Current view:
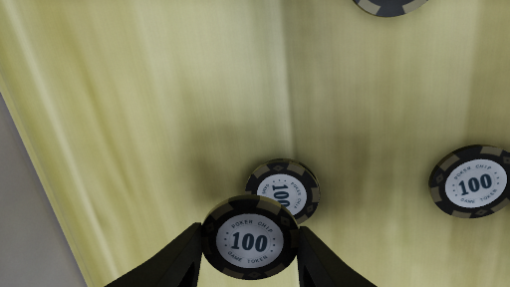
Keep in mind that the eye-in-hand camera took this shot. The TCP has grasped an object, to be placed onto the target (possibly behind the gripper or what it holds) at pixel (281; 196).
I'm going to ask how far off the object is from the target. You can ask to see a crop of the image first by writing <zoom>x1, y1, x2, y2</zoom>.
<zoom>140, 57, 370, 287</zoom>
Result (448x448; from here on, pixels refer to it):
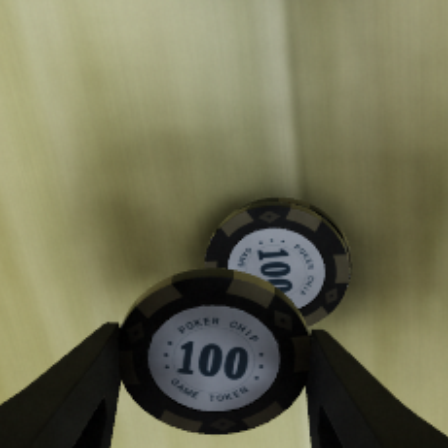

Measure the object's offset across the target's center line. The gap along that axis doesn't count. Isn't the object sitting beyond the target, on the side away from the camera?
No
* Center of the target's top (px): (275, 272)
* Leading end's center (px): (214, 350)
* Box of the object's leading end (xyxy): [119, 267, 310, 423]
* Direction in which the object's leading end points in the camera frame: [0.01, -0.35, 0.94]
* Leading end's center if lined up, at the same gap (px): (267, 369)
